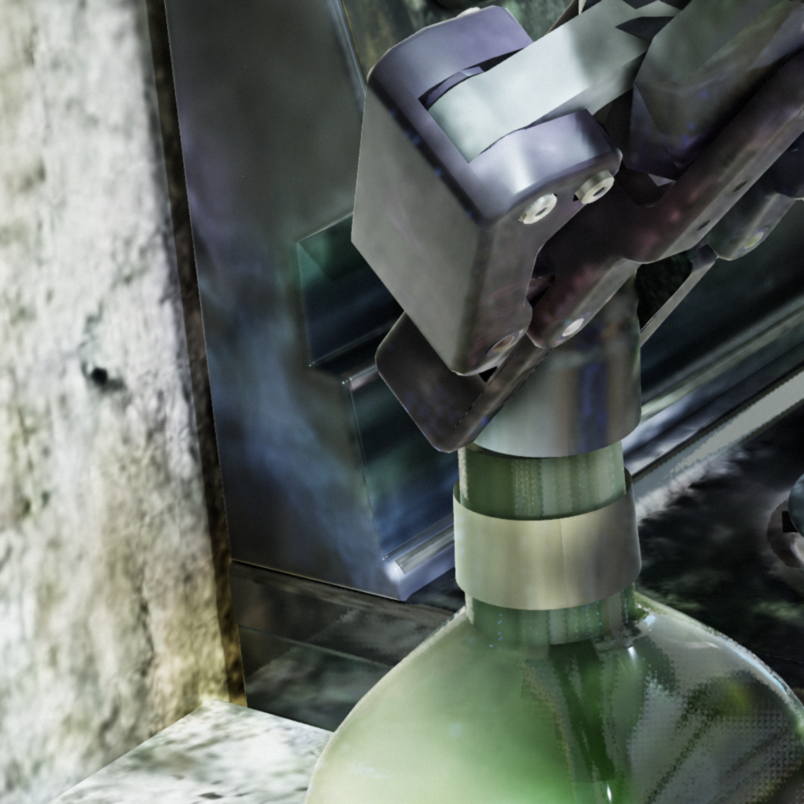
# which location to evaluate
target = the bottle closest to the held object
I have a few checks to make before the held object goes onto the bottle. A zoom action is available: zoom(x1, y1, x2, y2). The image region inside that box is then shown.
zoom(390, 280, 760, 650)
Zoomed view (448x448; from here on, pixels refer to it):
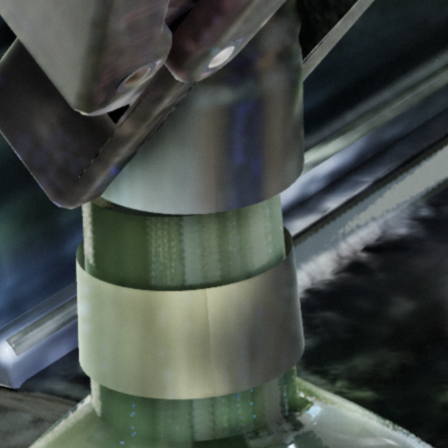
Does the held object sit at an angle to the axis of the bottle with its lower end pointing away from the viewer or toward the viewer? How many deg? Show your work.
If it were straight, the held object would be seen about 69° from end-on
It's seen about 64° from end-on
Its top leans 69 - 64 = 5° toward the viewer, so its lower end points away from the viewer
Answer: 5° away
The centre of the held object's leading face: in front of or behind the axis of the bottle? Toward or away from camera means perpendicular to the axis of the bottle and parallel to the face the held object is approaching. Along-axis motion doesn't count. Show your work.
Lower end at (191, 163), bottle at (179, 179)
Gap along the axis ≈ 4.0 mm
Pushed straight on, it lands at (193, 190)
Its miss has a component of 12.5 px toward the viewer
Scale that way ≈ 2.66 px/mm
Offset = 12.5 / 2.66 = 4.7 mm
Answer: in front
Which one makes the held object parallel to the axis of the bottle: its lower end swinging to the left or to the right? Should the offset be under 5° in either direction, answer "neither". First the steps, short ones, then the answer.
Lower end at (191, 163)
10 mm back along its center line: (189, 97)
If it were straight, that would be at (186, 95)
The difference has a component of 2.2 px to the right
At about 7.37 px/mm, that's 2.2 / 7.37 = 0.3 mm
Its top leans asin(0.3 / 10) = 2° that way, so its lower end points to the left
Answer: neither
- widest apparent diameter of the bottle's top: 196 px
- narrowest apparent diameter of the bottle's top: 72 px
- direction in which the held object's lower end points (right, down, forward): [0.06, 0.90, 0.43]
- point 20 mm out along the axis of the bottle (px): (169, 43)
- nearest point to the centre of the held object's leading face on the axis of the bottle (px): (177, 152)
